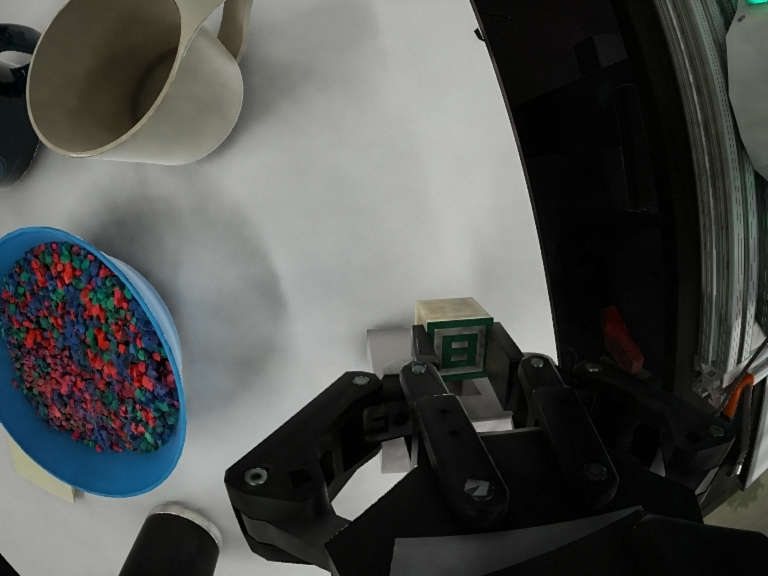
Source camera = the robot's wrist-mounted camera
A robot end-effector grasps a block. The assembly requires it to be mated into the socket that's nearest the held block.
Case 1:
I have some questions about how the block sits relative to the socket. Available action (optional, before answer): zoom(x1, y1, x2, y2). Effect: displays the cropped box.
zoom(400, 270, 540, 410)
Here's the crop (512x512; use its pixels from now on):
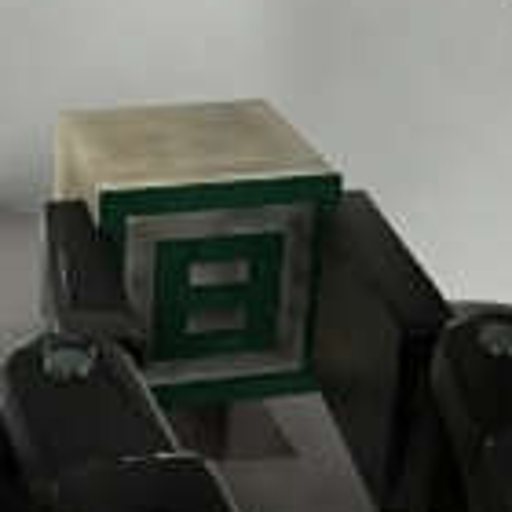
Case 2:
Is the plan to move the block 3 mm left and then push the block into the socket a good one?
No. Tilt the block's back end 4 deg farther from the camera, pivoting on its leading end. Then make that move, and guide it straight in.
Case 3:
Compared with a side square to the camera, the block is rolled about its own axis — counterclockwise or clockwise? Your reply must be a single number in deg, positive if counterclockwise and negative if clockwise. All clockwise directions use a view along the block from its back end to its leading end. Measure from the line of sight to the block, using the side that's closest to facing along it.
16
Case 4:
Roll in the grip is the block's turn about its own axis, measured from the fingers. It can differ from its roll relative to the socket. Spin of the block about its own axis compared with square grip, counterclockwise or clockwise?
Counterclockwise
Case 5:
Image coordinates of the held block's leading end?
(181, 349)
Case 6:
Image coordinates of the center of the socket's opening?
(154, 409)
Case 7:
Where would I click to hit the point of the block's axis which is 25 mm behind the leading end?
(190, 164)
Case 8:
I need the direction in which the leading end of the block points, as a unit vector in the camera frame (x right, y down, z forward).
[0.02, 0.95, 0.30]
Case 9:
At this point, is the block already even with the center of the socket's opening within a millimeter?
No
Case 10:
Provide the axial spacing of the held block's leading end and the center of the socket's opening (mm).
9 mm
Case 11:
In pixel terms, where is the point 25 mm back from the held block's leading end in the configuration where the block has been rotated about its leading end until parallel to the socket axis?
(194, 160)
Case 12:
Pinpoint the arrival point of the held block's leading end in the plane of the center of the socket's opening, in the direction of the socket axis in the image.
(177, 409)
